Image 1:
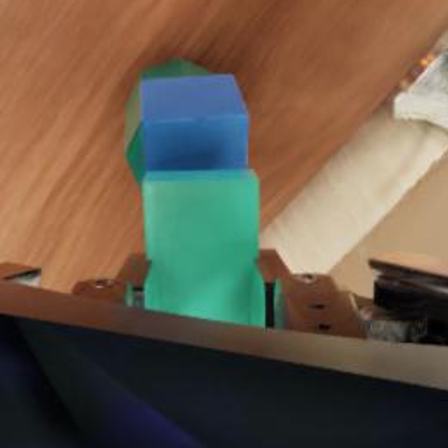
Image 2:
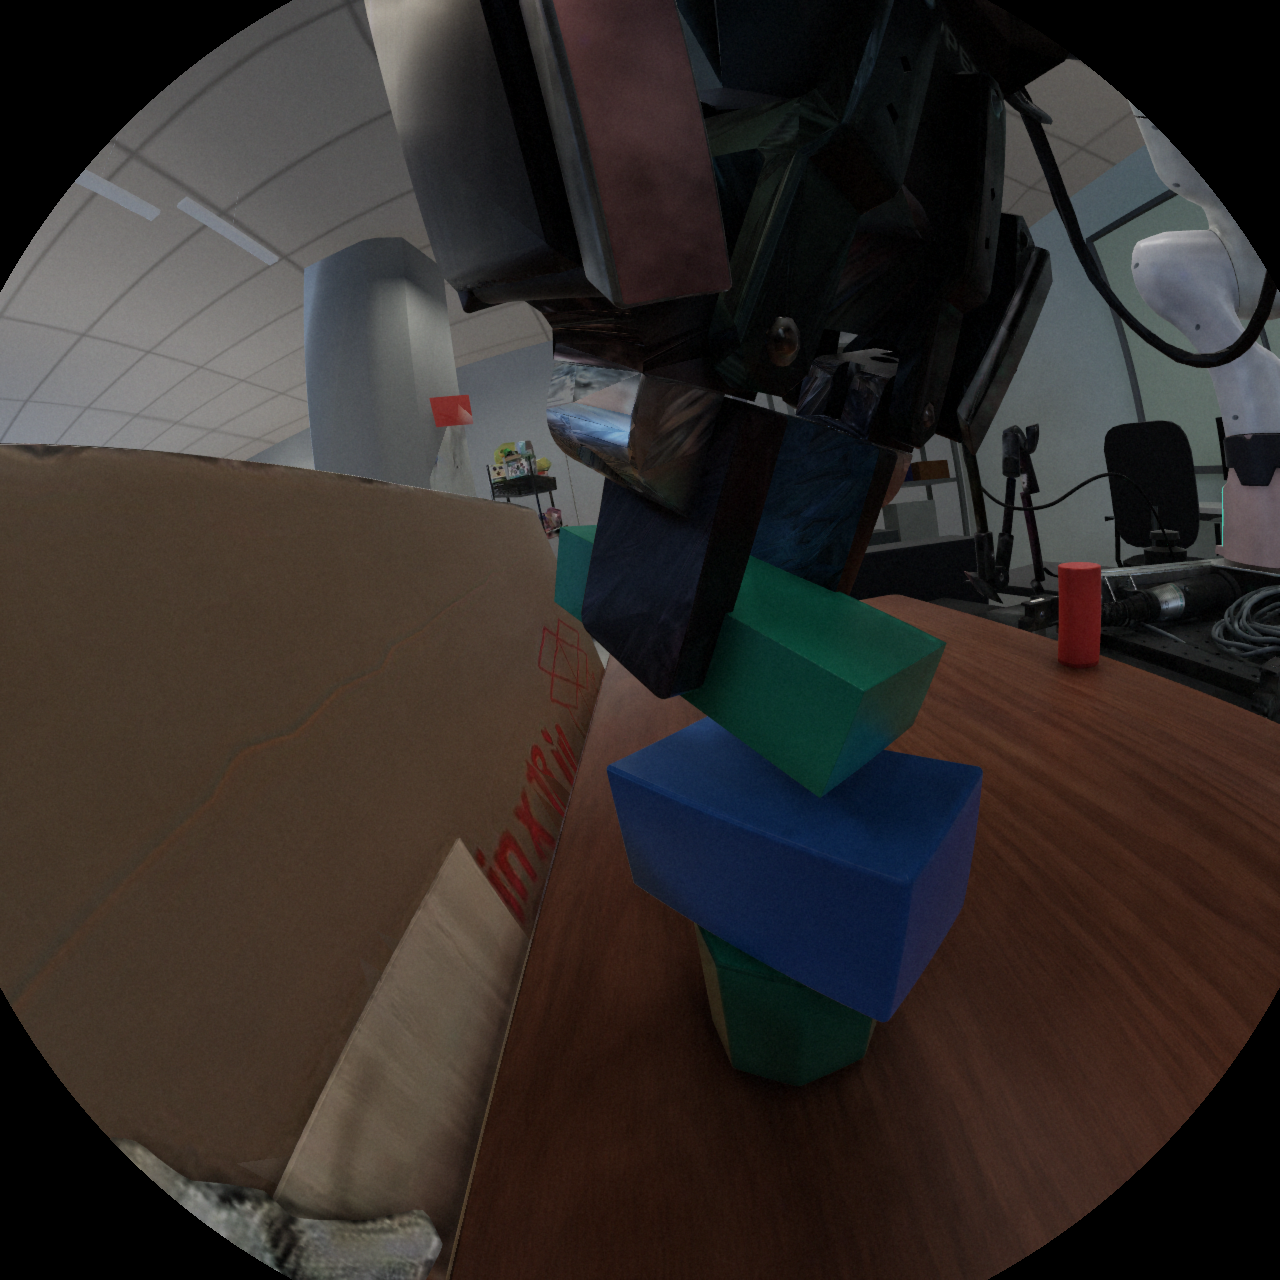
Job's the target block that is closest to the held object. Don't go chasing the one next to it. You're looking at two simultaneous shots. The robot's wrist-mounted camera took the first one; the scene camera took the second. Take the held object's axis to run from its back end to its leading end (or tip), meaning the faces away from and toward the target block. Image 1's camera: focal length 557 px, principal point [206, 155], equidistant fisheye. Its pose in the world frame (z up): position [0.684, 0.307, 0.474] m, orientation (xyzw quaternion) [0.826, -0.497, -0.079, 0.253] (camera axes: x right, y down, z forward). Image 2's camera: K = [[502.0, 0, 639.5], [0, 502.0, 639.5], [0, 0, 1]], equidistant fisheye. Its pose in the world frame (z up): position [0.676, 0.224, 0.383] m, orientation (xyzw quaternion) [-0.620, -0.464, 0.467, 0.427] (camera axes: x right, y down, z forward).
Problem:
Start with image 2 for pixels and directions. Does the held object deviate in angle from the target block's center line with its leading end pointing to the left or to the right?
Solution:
Left
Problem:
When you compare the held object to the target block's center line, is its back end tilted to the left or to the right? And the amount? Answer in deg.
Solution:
Right, 20°
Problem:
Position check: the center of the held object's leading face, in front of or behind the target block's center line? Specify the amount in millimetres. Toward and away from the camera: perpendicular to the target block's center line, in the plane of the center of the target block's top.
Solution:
Behind, 7.5 mm
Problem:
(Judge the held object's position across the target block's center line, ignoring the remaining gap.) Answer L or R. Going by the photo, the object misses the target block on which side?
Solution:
L
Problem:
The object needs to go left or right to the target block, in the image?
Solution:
Right
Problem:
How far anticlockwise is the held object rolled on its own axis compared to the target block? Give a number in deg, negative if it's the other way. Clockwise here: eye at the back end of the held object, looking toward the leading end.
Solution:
0
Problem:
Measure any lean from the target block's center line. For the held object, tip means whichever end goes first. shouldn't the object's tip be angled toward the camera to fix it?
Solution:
yes
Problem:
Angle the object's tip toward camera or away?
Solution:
toward
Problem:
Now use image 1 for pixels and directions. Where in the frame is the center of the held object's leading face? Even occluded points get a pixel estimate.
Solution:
[202, 277]
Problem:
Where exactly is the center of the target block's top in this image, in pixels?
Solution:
[197, 209]
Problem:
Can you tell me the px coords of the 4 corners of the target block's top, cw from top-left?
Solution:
[139, 120], [250, 113], [243, 280], [153, 288]
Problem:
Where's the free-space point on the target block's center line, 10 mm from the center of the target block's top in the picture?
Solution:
[201, 230]
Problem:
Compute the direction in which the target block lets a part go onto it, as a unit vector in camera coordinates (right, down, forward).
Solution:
[-0.12, -0.50, 0.86]
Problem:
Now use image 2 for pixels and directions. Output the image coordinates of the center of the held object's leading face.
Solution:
[719, 658]
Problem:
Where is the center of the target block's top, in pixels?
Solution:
[779, 771]
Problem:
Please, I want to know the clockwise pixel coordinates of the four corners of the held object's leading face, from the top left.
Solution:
[553, 601], [665, 585], [912, 725], [820, 798]
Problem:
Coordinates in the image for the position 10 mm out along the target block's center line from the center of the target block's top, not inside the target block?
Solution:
[774, 714]
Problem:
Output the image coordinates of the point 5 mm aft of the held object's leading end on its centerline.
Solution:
[726, 631]
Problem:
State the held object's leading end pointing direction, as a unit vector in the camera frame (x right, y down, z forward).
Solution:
[-0.14, 0.89, 0.43]
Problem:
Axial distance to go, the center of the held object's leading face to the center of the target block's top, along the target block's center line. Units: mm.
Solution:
17.9 mm
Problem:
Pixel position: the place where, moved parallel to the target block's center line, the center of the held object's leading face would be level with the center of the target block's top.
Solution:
[733, 756]
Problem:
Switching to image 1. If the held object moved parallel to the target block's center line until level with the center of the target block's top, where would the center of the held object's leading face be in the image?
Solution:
[196, 238]
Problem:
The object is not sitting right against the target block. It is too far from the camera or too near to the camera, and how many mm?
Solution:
Too far from the camera, by 10.5 mm.
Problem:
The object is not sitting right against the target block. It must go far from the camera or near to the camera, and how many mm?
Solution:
Near to the camera, by 10.5 mm.
